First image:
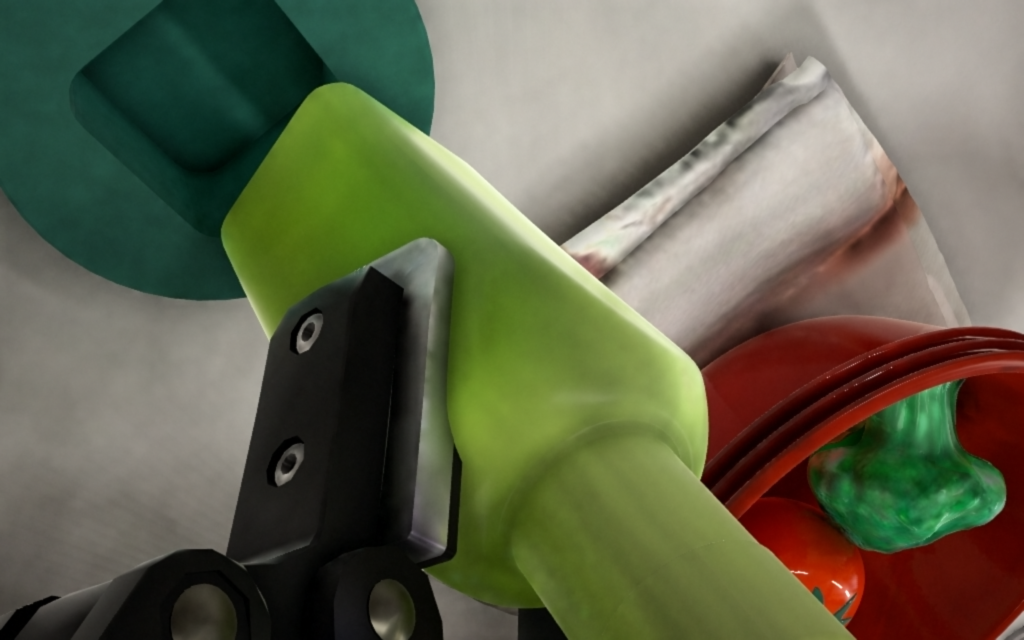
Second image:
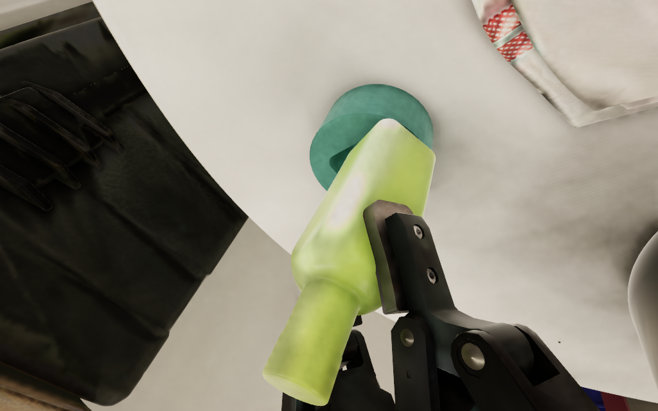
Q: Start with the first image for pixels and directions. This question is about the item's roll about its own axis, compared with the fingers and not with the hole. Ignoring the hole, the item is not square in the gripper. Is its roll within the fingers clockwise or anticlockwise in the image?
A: Anticlockwise
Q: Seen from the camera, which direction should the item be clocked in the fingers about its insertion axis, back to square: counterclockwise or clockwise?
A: clockwise
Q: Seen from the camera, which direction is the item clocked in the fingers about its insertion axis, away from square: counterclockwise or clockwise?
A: counterclockwise
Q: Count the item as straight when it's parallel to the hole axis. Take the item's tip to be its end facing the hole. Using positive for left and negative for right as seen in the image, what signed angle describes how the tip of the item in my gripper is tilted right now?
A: 3°
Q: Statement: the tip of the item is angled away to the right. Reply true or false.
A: false
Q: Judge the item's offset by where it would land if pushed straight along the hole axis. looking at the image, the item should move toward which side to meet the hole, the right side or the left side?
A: the left side
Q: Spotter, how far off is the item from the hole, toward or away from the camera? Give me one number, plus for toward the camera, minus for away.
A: -22 mm
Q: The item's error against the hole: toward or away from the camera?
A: Away
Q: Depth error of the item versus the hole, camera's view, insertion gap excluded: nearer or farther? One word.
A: farther
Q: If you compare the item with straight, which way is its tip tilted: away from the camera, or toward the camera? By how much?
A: Away from the camera, 2 degrees
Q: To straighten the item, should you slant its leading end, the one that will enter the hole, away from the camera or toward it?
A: toward
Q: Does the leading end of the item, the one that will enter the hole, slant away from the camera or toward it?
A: away
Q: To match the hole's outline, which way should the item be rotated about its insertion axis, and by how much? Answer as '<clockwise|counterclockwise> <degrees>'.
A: clockwise 16
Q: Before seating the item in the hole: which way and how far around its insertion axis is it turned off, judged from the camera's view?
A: counterclockwise 16°
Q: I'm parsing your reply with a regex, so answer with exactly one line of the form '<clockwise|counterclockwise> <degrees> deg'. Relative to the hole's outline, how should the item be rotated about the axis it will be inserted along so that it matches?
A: clockwise 16 deg
